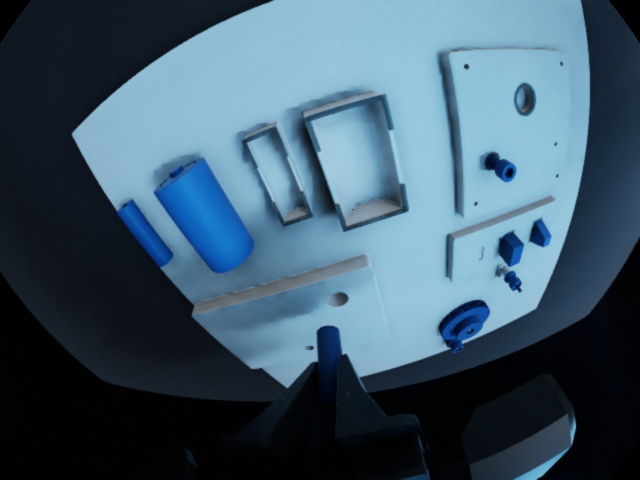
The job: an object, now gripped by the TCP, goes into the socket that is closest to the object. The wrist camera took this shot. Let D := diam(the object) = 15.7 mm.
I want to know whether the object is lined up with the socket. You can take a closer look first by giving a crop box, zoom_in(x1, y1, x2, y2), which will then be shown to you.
zoom_in(250, 270, 410, 430)
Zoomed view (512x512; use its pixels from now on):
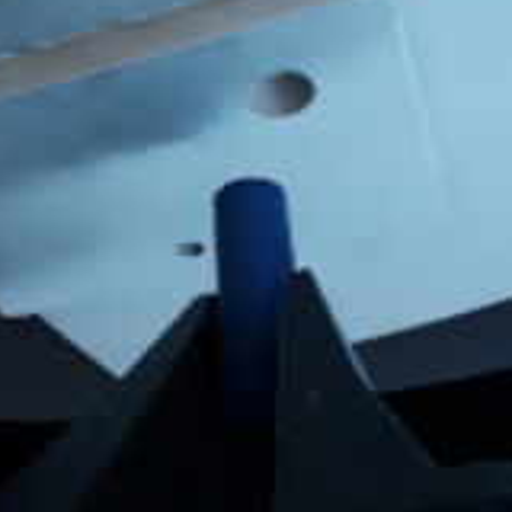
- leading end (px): (249, 198)
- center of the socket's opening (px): (279, 95)
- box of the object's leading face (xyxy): [212, 175, 286, 220]
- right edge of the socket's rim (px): (315, 90)
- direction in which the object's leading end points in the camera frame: [-0.05, -0.53, 0.85]
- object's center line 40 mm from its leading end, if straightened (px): (271, 371)
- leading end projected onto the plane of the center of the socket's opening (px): (237, 105)
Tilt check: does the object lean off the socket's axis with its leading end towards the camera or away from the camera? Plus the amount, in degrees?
away, 5 degrees
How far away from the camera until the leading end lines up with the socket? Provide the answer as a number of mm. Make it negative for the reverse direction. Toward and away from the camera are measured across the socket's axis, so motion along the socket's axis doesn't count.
-1.2
